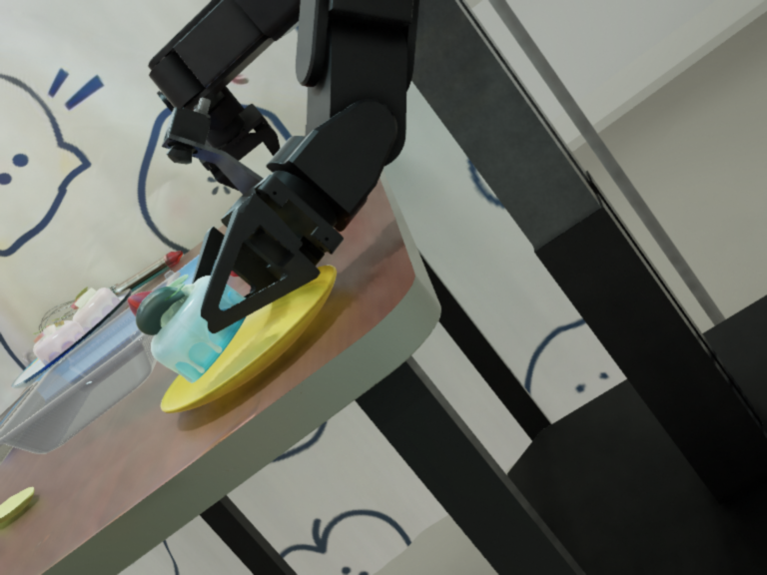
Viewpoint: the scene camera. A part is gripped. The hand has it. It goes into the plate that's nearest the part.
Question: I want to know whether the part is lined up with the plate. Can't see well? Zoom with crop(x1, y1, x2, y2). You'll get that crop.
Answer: crop(80, 180, 410, 510)
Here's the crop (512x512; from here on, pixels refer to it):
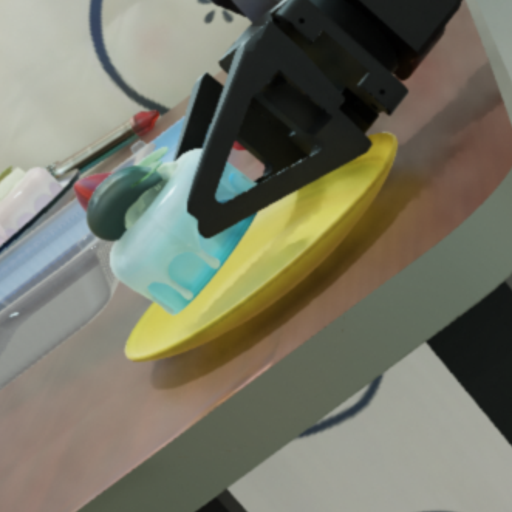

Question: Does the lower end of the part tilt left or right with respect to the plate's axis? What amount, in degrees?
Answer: Right, 13°

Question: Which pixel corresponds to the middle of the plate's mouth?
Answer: (260, 241)

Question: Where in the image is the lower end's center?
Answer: (218, 252)

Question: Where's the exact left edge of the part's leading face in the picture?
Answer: (171, 315)

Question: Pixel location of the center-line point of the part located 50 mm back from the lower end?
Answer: (123, 184)

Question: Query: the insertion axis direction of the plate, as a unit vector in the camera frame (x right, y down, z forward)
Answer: [0.60, 0.76, 0.24]

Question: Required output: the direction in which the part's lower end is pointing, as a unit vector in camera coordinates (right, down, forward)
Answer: [0.77, 0.60, 0.24]

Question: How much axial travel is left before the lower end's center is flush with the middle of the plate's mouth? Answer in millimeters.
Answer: 8.2 mm

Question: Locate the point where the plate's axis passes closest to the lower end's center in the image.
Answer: (248, 226)

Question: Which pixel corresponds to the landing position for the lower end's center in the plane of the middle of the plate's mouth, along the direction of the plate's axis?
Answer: (230, 266)

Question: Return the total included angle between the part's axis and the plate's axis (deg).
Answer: 13°
